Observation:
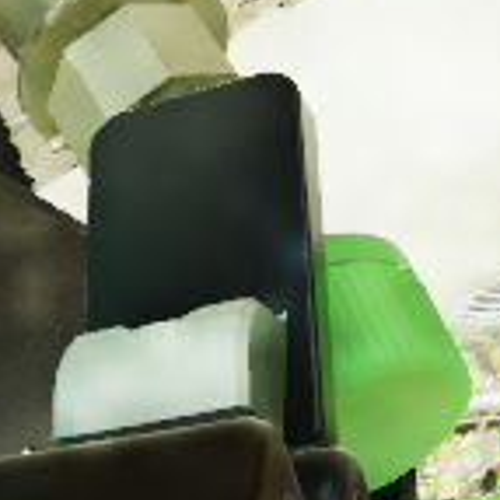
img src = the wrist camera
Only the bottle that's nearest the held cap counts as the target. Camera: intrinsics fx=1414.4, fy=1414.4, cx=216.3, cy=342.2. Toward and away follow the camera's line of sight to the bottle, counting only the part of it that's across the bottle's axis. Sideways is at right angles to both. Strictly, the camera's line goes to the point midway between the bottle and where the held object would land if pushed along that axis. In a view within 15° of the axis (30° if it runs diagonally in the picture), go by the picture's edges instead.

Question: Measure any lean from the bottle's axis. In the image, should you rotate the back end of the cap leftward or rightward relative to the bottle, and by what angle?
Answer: Rightward, 6°
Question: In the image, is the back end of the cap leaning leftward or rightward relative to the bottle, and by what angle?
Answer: Leftward, 6°
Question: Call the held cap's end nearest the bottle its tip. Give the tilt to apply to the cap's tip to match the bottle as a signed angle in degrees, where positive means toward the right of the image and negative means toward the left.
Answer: -6°
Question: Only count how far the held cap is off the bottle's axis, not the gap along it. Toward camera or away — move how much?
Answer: 0.9 mm toward the camera.
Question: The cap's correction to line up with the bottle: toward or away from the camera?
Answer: Toward
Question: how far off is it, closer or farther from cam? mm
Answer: farther, 0.9 mm
